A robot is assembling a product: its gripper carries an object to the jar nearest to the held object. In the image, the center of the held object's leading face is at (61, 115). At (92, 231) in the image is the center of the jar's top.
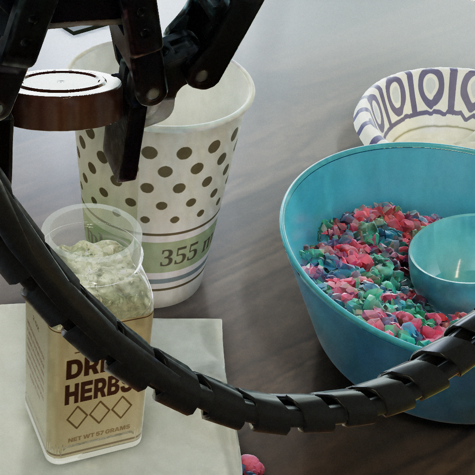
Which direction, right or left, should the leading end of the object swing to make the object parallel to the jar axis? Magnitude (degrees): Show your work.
Leading end at (61, 115)
10 mm back along its center line: (60, 88)
If it were straight, that would be at (62, 90)
The difference has a component of 1.7 px left
At about 2.8 px/mm, that's 1.7 / 2.8 = 0.6 mm
Its rear end leans asin(0.6 / 10) = 3° that way, so its leading end points right
Answer: 3° left
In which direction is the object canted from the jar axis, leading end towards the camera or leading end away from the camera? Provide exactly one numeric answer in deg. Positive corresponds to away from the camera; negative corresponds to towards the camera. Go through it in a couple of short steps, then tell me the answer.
If it were straight, the object would be seen about 60° from end-on
It's seen about 75° from end-on
Its rear end leans 75 - 60 = 15° away from the camera, so its leading end points towards the camera
Answer: -15
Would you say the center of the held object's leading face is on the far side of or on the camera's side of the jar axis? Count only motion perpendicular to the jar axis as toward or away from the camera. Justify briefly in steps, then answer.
Leading end at (61, 115), jar at (92, 231)
Gap along the axis ≈ 40.7 mm
Pushed straight on, it lands at (59, 206)
Its miss has a component of 24.3 px away from the camera
Scale that way ≈ 1.52 px/mm
Offset = 24.3 / 1.52 = 16.0 mm
Answer: far side
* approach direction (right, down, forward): [-0.11, 0.80, 0.59]
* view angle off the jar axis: 54°
